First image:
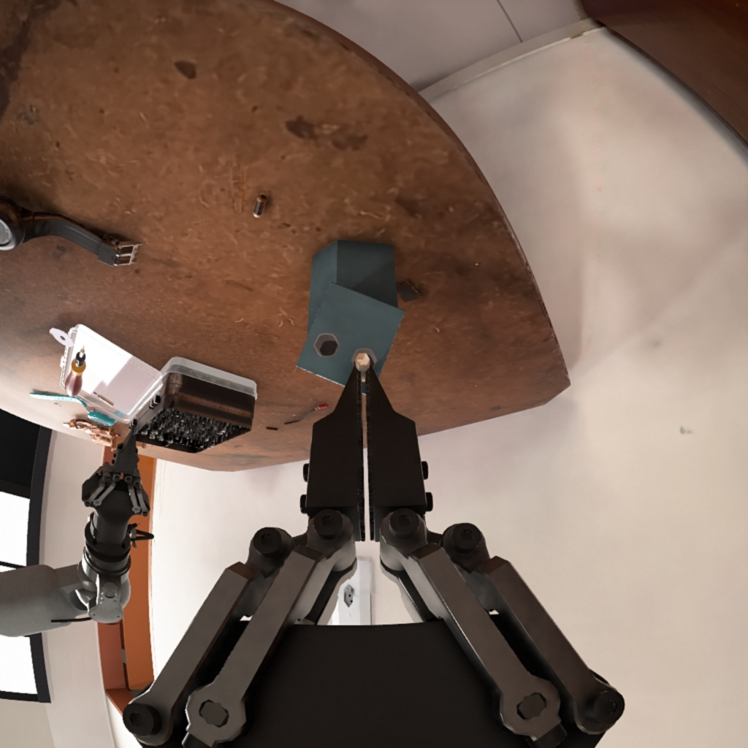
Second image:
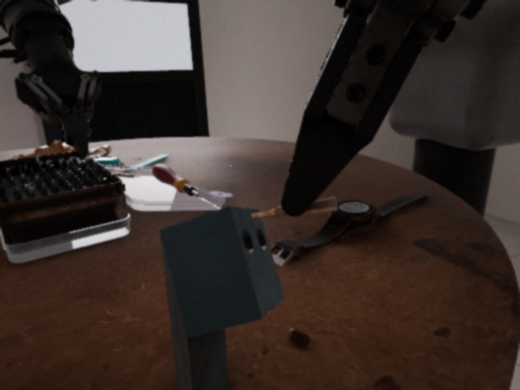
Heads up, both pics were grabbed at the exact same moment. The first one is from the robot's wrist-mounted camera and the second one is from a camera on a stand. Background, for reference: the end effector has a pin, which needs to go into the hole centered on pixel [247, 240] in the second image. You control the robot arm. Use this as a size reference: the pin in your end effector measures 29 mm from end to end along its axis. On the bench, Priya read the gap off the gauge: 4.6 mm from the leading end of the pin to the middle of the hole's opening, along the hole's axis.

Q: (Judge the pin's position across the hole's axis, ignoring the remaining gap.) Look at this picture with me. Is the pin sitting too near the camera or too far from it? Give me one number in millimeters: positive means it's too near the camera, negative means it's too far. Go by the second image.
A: +2.1 mm
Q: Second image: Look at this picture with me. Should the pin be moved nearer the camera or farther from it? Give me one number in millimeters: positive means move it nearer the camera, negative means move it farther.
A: -2.1 mm
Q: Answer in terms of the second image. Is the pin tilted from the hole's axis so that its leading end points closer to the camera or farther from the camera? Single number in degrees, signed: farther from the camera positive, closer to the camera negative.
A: -4
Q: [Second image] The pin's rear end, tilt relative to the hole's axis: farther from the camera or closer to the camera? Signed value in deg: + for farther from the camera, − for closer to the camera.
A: 4
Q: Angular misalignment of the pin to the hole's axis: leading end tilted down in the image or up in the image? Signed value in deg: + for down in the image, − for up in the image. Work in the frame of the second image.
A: -9
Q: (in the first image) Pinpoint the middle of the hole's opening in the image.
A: [364, 360]
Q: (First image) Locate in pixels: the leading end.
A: [363, 379]
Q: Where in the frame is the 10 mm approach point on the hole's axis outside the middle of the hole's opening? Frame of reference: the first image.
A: [364, 357]
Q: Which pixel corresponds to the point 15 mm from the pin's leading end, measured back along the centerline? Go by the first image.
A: [363, 369]
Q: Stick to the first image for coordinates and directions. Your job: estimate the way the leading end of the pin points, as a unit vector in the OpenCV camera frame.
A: [-0.02, 0.22, 0.97]
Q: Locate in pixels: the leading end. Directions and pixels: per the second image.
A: [251, 217]
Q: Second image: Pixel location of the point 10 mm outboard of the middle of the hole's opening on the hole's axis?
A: [274, 232]
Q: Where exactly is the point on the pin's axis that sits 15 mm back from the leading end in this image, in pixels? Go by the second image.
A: [294, 210]
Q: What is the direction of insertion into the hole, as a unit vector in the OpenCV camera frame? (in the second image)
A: [-0.91, 0.32, 0.26]
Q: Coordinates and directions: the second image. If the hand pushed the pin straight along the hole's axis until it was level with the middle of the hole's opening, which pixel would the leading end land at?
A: [239, 221]
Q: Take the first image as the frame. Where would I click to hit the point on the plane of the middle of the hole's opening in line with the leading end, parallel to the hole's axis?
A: [363, 379]
